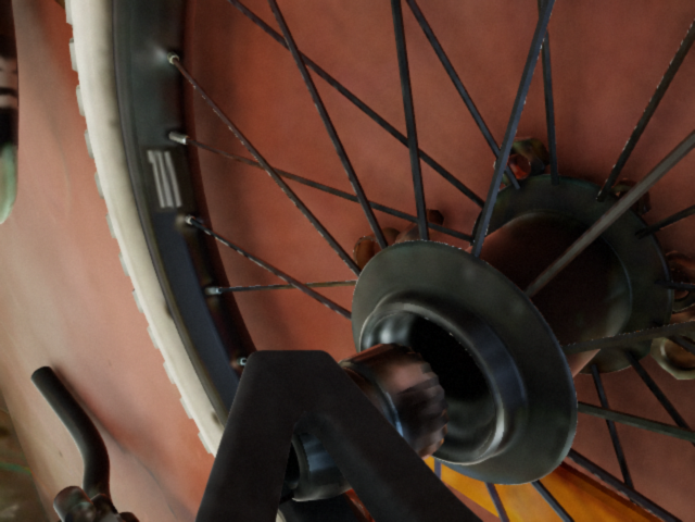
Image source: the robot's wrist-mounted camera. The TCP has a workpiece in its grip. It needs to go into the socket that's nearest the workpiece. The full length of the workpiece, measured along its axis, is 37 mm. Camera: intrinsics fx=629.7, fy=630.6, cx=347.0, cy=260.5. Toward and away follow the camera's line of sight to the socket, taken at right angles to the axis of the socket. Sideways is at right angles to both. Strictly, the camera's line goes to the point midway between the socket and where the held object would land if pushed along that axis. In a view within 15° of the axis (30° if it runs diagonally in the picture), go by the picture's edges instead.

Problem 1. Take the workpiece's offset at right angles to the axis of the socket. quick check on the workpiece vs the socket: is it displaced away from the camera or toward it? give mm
toward the camera, 3.3 mm
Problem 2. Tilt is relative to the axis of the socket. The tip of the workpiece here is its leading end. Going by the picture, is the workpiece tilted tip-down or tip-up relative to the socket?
tip-down
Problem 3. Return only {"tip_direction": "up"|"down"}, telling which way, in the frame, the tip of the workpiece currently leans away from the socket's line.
{"tip_direction": "down"}
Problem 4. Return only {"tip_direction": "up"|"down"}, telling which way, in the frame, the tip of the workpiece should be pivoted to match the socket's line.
{"tip_direction": "up"}
